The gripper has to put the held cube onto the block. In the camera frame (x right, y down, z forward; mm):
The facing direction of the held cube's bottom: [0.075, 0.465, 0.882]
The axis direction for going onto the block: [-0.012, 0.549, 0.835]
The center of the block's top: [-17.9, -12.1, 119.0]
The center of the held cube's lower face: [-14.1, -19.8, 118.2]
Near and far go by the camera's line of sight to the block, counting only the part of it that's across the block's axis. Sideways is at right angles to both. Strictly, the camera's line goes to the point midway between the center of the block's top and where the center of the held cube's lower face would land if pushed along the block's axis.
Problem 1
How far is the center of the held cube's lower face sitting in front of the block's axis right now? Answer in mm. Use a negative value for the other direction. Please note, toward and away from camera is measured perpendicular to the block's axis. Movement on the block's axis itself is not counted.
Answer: -5.2
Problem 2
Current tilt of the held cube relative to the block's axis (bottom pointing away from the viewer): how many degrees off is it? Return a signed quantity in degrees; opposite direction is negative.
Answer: 5
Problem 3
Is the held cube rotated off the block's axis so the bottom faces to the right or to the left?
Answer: Right
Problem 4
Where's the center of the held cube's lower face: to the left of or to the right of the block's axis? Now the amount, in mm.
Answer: Right, 4.8 mm
